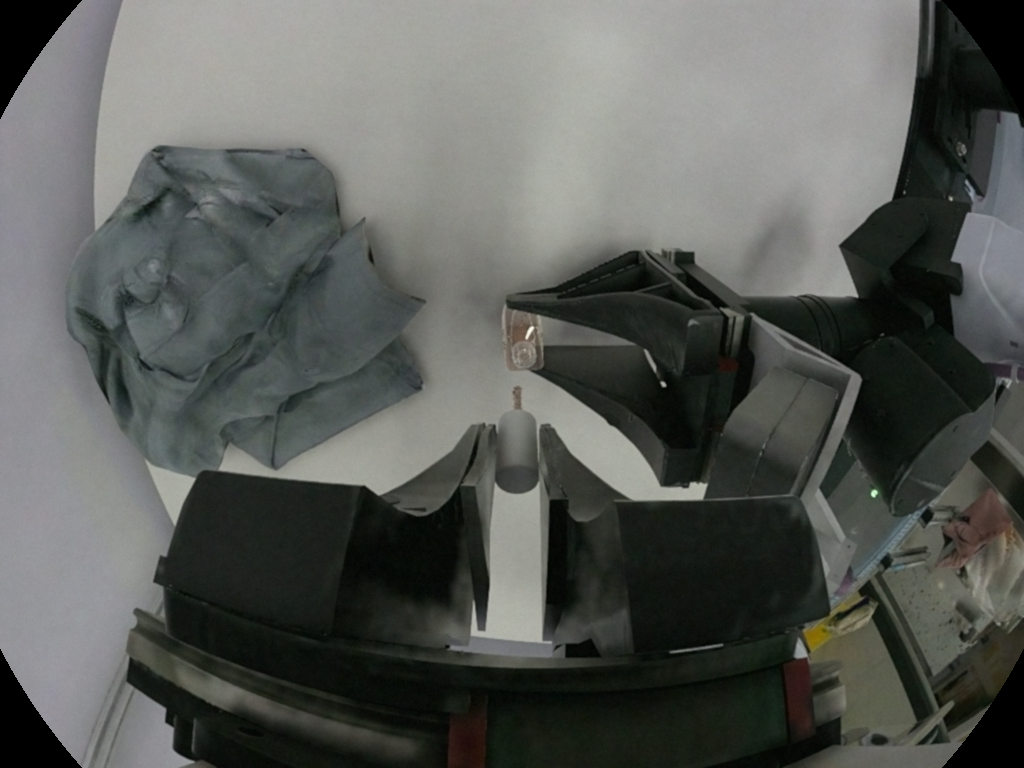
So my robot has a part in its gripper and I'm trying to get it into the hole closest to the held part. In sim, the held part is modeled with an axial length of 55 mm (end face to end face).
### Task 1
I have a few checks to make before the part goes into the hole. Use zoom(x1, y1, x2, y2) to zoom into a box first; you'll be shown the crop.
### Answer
zoom(460, 320, 580, 440)
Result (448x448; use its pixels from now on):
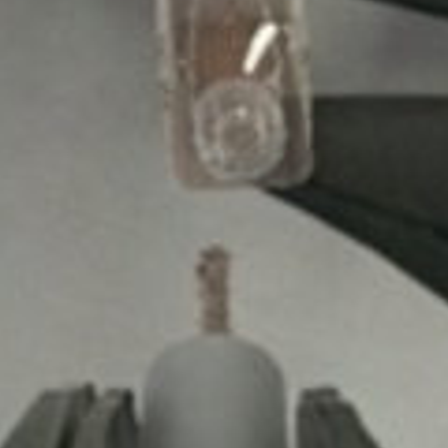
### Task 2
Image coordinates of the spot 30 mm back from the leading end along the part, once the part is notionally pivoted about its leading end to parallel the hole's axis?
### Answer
(214, 409)
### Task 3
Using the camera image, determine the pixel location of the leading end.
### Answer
(214, 256)
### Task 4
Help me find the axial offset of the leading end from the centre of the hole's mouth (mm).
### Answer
21.0 mm
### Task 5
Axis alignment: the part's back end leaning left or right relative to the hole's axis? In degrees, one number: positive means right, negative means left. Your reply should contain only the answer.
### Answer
0
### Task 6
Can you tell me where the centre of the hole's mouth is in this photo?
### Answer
(239, 145)
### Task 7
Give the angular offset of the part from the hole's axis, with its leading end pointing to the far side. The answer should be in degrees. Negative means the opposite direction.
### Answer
-4
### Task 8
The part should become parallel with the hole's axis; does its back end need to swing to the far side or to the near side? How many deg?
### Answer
Near side, 4°
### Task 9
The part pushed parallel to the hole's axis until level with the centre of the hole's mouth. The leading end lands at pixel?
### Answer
(214, 173)
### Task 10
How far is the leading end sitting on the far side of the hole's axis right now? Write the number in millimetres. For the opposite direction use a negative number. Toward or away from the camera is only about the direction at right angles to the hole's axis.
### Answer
4.0
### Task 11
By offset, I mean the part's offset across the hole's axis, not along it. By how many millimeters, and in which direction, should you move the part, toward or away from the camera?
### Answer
4.0 mm toward the camera
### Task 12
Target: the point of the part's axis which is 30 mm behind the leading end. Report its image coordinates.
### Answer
(213, 424)
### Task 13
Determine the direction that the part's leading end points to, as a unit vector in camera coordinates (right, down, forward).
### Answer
[0.02, -0.55, 0.84]
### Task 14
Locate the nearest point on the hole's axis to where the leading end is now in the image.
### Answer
(242, 226)
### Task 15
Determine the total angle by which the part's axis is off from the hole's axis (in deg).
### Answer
4°
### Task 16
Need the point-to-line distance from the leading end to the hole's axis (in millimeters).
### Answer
5.1 mm
